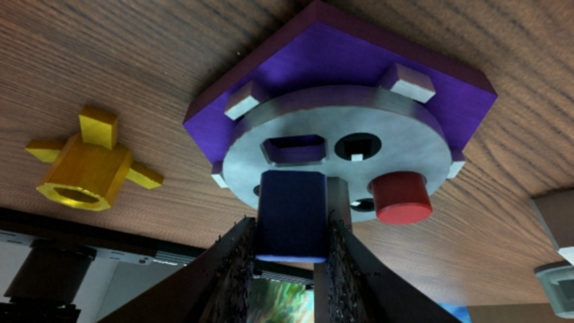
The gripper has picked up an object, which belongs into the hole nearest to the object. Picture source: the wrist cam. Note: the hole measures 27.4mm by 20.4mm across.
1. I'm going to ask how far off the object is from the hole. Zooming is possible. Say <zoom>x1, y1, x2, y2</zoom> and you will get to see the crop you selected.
<zoom>160, 90, 380, 310</zoom>
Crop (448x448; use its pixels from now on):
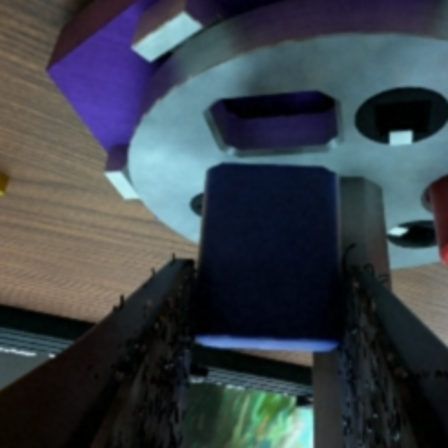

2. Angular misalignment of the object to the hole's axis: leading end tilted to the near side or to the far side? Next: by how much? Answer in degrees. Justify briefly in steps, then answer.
Leading end at (271, 180)
30 mm back along its center line: (266, 333)
If it were straight, that would be at (265, 328)
The difference has a component of 6.6 px to the far side
At about 1.47 px/mm, that's 6.6 / 1.47 = 4.5 mm
Its tail end leans asin(4.5 / 30) = 9° that way, so its leading end points to the near side
So: near side, 9°

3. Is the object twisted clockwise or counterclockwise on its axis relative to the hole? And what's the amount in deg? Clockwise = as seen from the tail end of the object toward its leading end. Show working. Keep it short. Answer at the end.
Across its leading end, its midline runs from (209, 178) to (334, 182)
Matched to the hole, that would run from (211, 182) to (334, 177)
So it's rolled about 11° clockwise
So: clockwise, 11°

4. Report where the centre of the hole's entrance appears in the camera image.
(275, 127)

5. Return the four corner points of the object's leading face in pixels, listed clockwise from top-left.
(204, 159), (340, 164), (329, 198), (213, 194)

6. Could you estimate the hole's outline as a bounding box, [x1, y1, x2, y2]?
[205, 92, 341, 156]

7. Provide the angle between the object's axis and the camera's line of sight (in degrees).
68°

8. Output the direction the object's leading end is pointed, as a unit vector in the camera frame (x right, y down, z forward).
[0.04, -0.90, 0.43]

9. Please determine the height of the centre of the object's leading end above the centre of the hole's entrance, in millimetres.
13.9 mm

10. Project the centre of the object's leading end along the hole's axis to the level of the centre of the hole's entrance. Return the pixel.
(273, 126)
